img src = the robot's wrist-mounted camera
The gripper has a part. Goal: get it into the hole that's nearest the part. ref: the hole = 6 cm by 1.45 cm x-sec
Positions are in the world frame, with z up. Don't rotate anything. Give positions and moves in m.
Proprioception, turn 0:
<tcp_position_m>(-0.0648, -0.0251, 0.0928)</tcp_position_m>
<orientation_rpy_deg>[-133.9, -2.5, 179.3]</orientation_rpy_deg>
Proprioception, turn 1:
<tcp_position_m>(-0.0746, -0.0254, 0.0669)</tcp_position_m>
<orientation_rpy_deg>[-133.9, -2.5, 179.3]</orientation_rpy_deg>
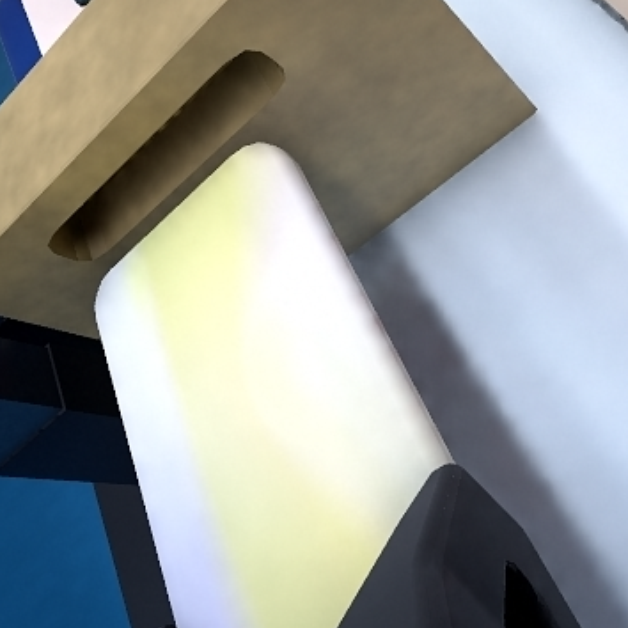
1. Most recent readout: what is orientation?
[-133.9, -2.5, 179.3]
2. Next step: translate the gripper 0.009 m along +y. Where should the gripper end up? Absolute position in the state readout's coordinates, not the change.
(-0.0746, -0.0164, 0.0669)
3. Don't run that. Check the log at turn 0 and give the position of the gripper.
(-0.0648, -0.0251, 0.0928)
